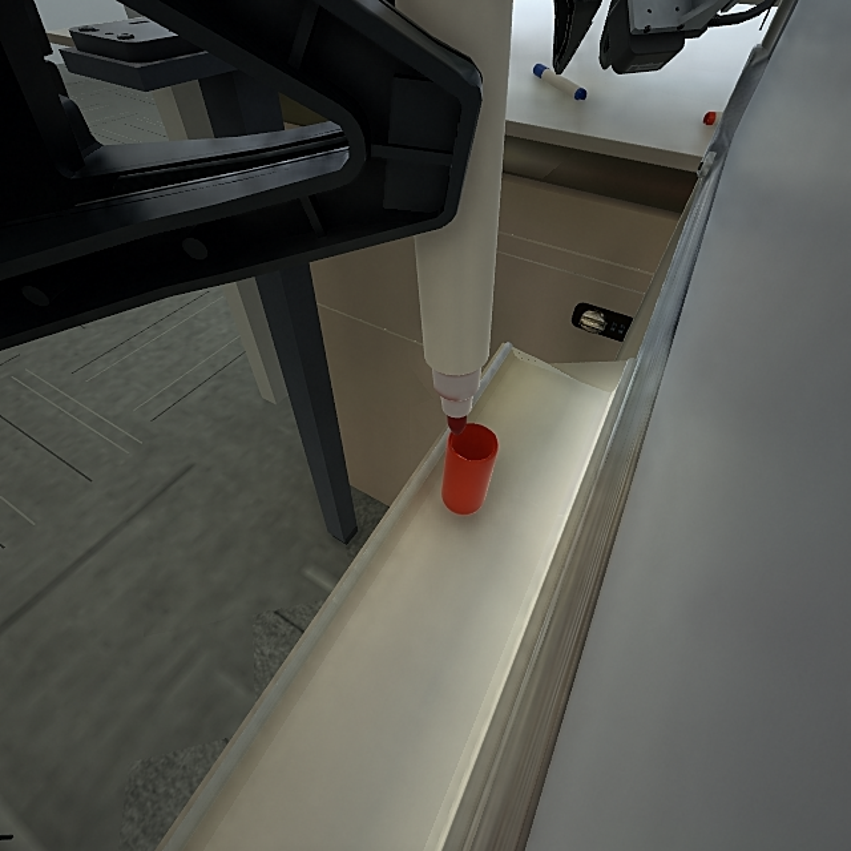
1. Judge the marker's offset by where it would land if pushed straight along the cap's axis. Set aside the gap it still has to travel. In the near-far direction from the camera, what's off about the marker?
It's too near the camera.

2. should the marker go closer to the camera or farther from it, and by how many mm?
farther from the camera, 1 mm

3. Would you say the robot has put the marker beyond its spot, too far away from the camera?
No

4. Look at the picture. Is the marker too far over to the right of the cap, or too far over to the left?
left

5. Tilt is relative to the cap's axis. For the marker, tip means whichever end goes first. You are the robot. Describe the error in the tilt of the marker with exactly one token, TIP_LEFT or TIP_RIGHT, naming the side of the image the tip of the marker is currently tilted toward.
TIP_RIGHT
